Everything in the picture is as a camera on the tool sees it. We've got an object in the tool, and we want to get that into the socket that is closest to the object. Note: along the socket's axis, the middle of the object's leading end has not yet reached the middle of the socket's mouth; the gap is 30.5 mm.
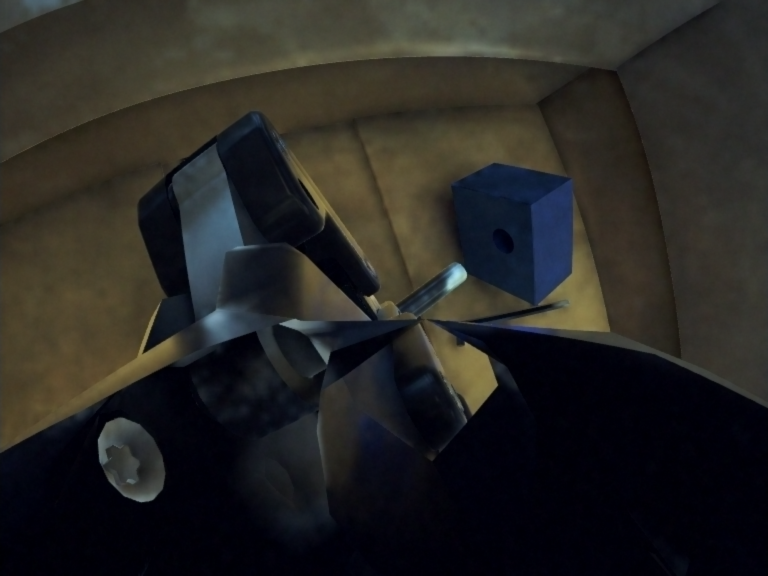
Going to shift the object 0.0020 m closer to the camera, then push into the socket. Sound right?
Not yet. Swing the object's rear end 3 degrees up in the image and 4 degrees farther from the camera, pivoting on its leading end. Then make that move, and guide it straight in.
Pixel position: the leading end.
[459, 271]
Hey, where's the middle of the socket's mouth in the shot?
[503, 241]
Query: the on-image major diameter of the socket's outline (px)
28
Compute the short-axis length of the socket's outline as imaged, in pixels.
17
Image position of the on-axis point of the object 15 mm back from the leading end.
[437, 287]
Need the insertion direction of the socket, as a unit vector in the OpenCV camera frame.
[0.79, -0.49, 0.35]
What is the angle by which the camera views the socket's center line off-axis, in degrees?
50
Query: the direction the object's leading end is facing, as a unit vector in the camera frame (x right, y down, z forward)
[0.75, -0.52, 0.42]
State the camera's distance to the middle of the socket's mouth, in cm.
19.4 cm
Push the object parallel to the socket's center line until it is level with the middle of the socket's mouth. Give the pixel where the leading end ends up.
[501, 242]
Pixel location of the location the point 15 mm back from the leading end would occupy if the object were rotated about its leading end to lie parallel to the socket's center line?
[435, 287]
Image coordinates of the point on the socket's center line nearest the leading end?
[460, 269]
